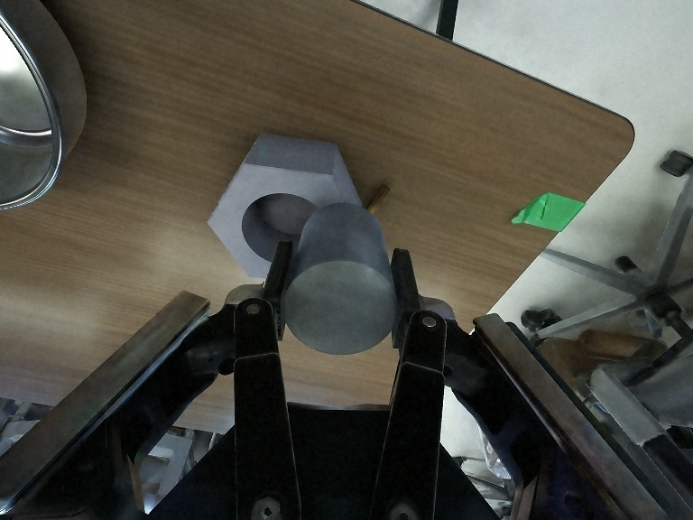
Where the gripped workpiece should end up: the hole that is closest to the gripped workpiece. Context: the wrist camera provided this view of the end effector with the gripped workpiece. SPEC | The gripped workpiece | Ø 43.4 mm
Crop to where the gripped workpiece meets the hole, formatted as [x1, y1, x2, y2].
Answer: [170, 70, 530, 430]
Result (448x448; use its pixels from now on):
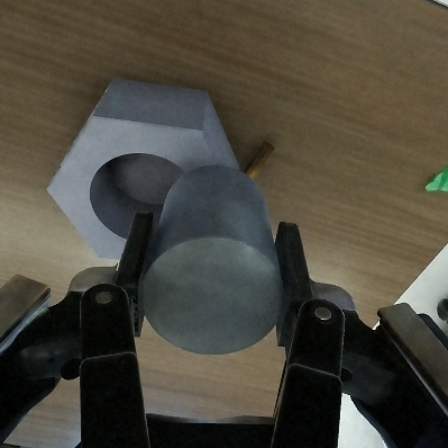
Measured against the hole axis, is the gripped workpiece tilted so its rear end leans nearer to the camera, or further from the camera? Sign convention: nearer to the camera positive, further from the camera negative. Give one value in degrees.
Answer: +11
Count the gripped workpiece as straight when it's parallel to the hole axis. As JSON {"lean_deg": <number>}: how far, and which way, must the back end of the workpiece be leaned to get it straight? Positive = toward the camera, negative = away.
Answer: {"lean_deg": -11}
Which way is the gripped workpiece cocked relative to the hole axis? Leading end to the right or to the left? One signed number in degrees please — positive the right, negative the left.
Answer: +1
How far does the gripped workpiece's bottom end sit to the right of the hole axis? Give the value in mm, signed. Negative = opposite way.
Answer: +30.4
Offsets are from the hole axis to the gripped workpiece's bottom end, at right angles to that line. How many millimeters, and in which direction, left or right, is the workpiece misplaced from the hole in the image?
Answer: 30.4 mm, right
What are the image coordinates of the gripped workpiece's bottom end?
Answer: (215, 213)
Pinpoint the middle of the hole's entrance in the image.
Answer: (145, 202)
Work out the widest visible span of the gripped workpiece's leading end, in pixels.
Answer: 102 px
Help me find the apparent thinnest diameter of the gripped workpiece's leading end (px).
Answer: 93 px
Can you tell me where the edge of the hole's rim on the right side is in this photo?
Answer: (199, 210)
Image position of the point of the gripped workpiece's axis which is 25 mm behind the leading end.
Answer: (214, 241)
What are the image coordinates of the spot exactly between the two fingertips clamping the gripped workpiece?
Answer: (215, 236)
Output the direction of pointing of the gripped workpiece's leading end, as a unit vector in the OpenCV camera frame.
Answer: [0.00, -0.47, 0.88]
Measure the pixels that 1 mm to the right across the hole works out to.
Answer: 2.3
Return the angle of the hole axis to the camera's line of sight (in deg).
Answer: 36°
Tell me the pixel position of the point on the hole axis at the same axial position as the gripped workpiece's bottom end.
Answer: (143, 209)
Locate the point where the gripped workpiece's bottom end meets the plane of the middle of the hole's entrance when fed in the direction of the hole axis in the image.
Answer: (215, 205)
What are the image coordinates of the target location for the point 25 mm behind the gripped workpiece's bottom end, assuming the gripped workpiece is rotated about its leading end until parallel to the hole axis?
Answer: (213, 252)
